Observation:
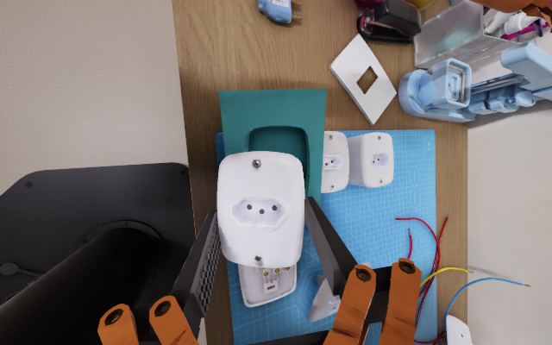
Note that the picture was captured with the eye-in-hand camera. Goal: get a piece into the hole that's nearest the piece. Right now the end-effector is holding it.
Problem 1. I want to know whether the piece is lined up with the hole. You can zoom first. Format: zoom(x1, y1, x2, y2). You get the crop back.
zoom(170, 80, 410, 320)
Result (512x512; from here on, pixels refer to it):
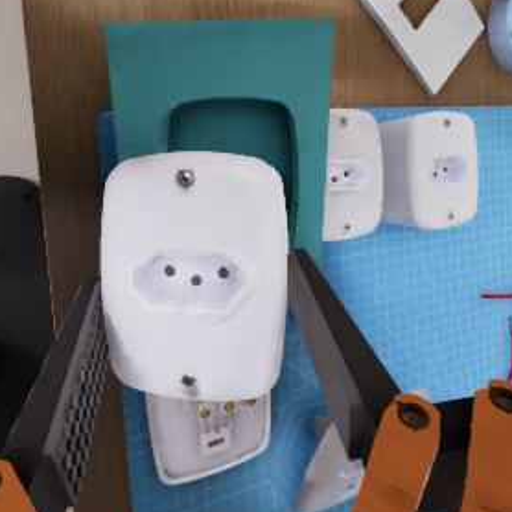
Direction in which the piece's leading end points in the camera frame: [0.18, -0.07, 0.98]
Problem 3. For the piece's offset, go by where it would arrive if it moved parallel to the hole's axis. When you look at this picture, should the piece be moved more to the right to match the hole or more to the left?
right
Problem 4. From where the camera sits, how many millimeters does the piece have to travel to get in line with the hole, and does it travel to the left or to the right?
2 mm, to the right
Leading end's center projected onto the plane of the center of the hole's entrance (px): [219, 238]
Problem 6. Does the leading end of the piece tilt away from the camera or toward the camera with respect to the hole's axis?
Away
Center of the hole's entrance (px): [229, 190]
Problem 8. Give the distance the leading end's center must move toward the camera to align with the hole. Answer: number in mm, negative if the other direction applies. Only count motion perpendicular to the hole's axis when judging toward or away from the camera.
23
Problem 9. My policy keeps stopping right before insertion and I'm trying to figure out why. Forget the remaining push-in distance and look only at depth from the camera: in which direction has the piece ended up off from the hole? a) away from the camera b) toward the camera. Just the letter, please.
a
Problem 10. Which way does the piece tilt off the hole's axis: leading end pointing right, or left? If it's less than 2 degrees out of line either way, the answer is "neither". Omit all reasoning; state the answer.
Right
